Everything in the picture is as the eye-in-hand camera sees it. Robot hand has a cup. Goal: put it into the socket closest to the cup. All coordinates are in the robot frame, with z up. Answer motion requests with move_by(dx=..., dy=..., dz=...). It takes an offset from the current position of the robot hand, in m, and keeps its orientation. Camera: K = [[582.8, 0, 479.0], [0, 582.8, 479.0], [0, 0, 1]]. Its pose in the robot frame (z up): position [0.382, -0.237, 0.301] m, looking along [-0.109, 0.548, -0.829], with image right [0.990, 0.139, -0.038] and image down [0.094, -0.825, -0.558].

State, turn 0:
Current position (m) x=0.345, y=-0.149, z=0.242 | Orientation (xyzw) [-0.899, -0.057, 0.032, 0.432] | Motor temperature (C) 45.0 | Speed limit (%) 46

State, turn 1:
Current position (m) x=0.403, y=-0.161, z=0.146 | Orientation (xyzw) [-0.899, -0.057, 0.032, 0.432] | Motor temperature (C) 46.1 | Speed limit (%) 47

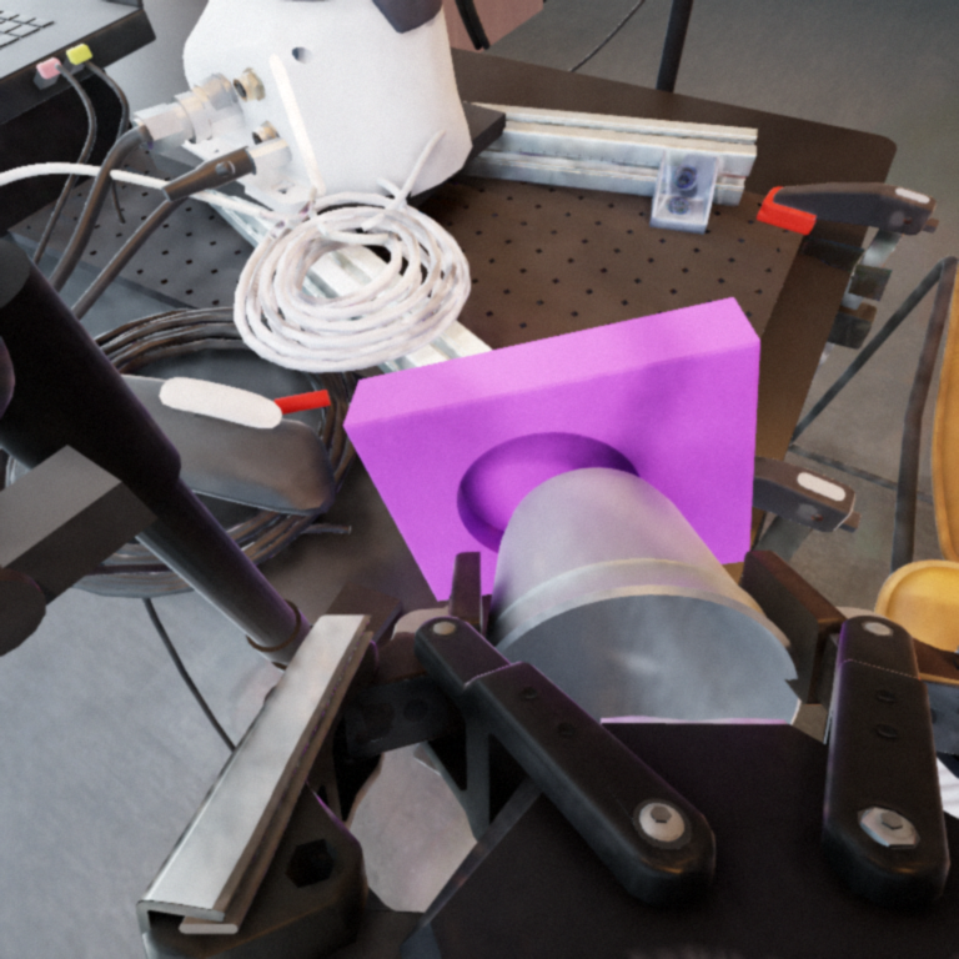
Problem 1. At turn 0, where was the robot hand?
x=0.345, y=-0.149, z=0.242

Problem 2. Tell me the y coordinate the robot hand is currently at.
-0.161
